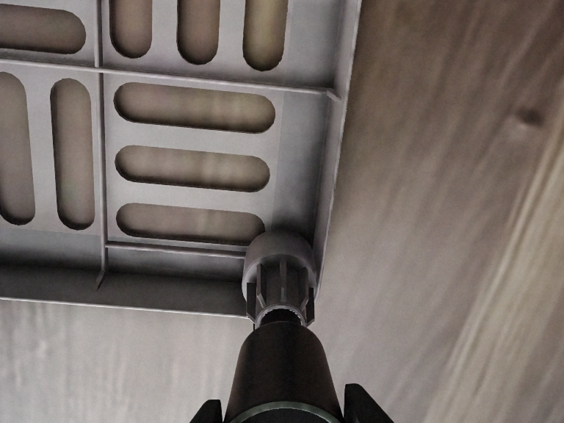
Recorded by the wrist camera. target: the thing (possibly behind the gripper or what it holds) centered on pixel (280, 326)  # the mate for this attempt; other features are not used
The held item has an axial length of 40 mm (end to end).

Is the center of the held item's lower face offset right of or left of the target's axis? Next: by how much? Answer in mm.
right, 0.2 mm

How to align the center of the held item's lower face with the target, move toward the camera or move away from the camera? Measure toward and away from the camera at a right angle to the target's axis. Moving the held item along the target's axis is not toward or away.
toward

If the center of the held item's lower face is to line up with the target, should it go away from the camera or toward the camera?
toward

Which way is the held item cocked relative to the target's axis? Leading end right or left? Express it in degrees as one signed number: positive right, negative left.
0

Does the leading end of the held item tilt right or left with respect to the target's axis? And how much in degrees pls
0°

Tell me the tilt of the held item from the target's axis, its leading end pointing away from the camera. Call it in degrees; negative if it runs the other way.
8

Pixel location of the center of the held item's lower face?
(282,358)

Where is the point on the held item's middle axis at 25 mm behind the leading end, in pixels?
(283,418)

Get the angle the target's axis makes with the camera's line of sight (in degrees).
34°

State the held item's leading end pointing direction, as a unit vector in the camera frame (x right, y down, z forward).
[-0.01, -0.22, 0.98]

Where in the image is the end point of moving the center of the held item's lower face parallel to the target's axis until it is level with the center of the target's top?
(281,340)

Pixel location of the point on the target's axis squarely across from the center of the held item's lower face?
(280,344)
